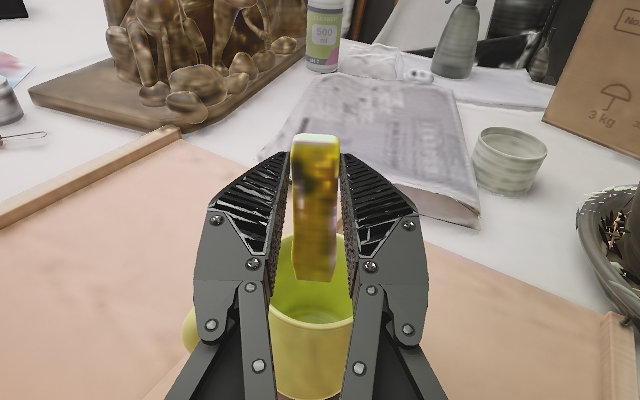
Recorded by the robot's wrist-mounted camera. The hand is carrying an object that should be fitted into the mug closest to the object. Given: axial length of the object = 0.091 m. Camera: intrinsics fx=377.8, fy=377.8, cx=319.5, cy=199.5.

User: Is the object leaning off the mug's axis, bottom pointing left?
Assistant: no

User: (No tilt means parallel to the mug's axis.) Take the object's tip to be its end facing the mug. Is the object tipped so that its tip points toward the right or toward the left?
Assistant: Its tip points toward the right.

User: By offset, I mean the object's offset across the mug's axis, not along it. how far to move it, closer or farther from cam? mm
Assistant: farther, 6.4 mm

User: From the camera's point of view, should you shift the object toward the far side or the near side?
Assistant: The far side

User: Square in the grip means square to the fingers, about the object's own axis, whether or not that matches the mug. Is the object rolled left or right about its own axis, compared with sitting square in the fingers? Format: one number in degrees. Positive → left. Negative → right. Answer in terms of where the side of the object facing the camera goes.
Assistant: 5.8

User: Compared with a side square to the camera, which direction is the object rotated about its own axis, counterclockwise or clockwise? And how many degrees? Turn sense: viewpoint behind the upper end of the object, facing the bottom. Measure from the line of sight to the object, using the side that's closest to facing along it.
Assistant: clockwise, 6.5°

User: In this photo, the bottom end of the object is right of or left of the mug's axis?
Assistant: left

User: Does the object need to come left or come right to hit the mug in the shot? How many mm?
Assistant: Right, 2.0 mm

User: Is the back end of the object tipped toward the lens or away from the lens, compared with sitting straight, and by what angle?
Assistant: Away from the lens, 3.7°

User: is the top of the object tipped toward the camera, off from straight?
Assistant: no
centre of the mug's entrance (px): [317, 272]
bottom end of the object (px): [314, 277]
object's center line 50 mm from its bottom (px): [314, 211]
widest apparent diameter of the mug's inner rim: 117 px
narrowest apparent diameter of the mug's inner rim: 91 px
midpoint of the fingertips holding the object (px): [315, 157]
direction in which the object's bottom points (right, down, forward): [-0.01, 0.82, 0.57]
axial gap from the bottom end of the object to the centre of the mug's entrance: 2.4 mm
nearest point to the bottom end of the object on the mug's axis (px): [318, 269]
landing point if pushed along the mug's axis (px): [313, 279]
